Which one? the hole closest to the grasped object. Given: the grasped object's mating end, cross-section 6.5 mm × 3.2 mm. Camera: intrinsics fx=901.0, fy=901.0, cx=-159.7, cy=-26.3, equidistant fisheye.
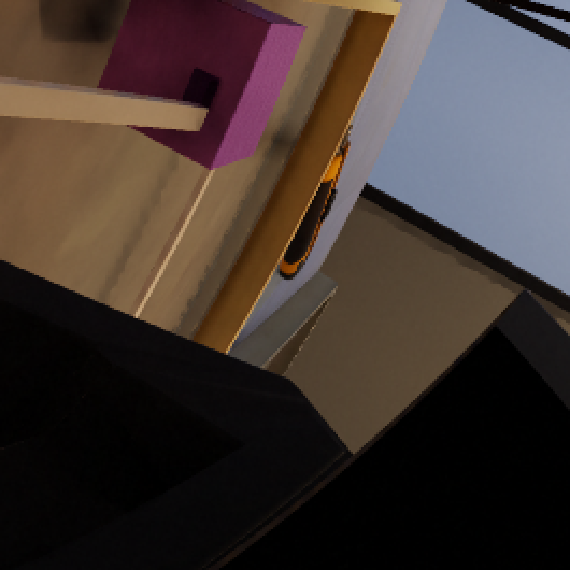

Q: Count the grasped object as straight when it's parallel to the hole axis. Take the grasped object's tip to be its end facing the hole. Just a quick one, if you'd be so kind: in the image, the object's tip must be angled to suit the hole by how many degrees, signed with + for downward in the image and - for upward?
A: -5°

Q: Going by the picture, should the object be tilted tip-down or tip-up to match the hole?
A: tip-up

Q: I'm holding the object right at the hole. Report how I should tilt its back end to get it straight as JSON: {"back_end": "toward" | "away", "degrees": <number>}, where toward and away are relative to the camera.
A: {"back_end": "toward", "degrees": 4}

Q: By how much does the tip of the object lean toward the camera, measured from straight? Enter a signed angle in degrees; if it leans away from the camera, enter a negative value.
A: 4°

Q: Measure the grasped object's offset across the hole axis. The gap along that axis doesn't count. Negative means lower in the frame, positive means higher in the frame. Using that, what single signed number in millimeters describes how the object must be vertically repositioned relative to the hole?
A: +5 mm

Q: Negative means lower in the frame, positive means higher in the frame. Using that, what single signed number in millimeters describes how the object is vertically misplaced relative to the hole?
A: -5 mm

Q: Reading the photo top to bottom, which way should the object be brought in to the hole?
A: Toward the top
